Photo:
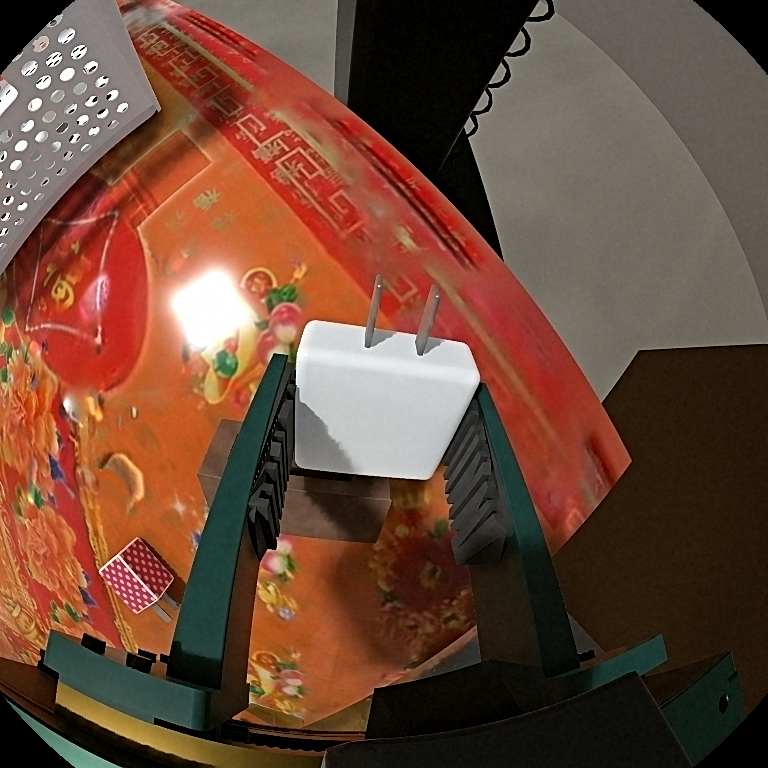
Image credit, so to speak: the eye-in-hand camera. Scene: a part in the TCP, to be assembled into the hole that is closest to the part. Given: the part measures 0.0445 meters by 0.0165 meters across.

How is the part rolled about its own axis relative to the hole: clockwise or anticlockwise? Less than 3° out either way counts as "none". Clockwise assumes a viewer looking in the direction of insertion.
none
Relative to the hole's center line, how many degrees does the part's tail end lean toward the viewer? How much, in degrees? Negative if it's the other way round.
5
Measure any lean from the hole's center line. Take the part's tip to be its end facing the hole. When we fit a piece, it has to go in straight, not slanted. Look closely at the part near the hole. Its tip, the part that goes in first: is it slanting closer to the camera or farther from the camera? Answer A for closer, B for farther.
B
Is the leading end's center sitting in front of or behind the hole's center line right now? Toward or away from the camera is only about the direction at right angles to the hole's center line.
In front
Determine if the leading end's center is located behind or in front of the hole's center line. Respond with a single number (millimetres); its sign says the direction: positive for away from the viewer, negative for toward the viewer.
-5
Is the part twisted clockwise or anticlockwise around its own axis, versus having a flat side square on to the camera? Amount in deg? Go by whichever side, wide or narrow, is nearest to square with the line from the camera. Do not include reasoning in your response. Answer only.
11° anticlockwise
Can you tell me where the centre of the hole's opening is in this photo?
(293, 455)
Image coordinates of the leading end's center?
(364, 458)
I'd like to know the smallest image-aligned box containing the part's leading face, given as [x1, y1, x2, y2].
[295, 433, 430, 482]
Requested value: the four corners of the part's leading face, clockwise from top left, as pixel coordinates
(302, 433), (425, 446), (430, 482), (295, 470)
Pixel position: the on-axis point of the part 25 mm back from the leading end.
(378, 405)
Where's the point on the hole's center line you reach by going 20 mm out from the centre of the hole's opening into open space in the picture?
(293, 413)
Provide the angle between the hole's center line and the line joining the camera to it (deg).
41
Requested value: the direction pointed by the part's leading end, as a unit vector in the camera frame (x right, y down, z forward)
[-0.19, 0.75, 0.64]
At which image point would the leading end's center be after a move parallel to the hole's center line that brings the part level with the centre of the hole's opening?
(361, 473)
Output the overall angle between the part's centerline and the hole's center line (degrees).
5
